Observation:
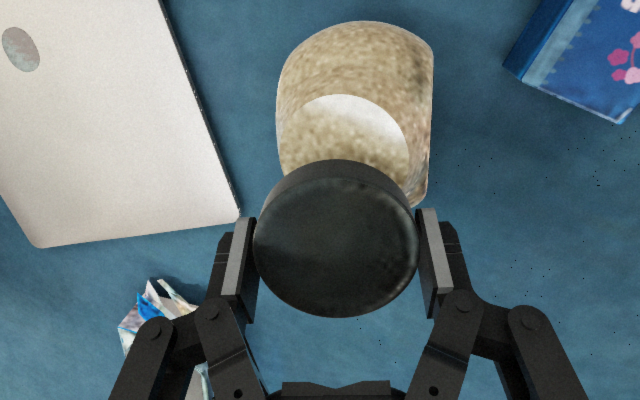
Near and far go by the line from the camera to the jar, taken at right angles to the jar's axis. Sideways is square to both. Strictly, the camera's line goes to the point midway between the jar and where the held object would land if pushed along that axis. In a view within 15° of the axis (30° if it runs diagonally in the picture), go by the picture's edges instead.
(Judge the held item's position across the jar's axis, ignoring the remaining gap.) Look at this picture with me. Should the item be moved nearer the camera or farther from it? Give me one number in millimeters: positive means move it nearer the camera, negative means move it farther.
+27.3 mm
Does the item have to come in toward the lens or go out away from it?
in
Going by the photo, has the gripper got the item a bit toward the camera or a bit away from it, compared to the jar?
A bit away from the camera, 27.3 mm.
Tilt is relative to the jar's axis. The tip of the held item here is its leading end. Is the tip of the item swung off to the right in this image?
No.
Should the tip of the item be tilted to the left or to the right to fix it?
The tip should be tilted to the right.
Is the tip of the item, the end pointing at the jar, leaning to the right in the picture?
No
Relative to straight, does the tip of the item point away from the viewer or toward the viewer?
away
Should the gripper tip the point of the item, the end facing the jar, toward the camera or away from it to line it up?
Toward the camera
